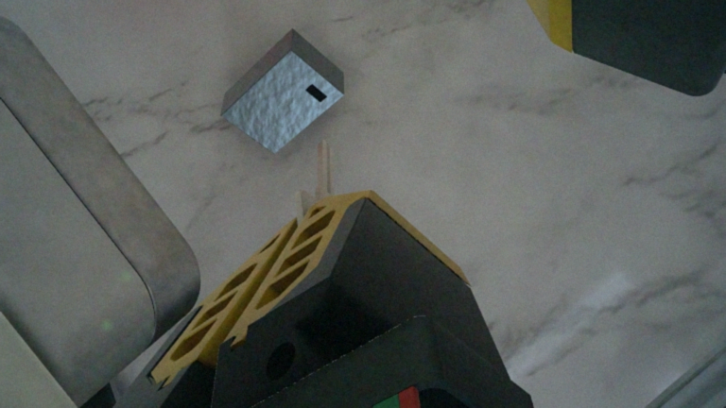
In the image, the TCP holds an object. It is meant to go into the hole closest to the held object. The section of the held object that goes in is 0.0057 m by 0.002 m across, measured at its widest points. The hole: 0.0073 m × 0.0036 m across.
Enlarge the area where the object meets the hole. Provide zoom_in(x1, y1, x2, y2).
zoom_in(260, 40, 430, 210)
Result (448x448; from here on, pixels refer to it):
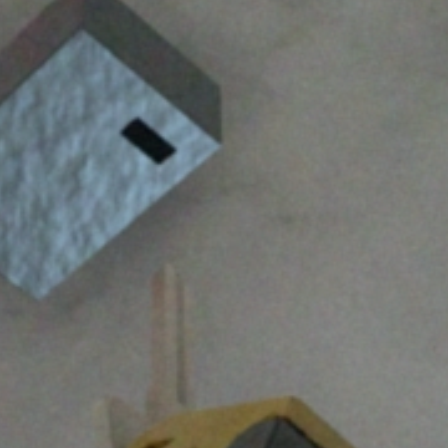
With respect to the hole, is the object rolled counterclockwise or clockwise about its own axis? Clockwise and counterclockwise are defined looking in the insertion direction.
Clockwise
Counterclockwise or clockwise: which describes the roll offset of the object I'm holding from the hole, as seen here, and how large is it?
Clockwise, 9°.
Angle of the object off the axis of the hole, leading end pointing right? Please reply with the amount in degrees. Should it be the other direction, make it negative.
-1
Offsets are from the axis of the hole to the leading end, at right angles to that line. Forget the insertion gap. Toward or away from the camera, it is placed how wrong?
Too much toward the camera
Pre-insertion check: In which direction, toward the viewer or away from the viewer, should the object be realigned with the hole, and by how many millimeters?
Away from the viewer, 3 mm
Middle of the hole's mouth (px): [148, 141]
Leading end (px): [170, 271]
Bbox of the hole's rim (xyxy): [118, 115, 178, 166]
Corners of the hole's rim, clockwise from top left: [118, 132], [137, 115], [178, 149], [159, 166]
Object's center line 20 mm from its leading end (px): [172, 386]
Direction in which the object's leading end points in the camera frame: [-0.06, -0.68, 0.74]
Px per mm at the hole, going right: 7.8
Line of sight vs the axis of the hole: 33°
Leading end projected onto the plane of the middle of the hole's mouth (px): [171, 124]
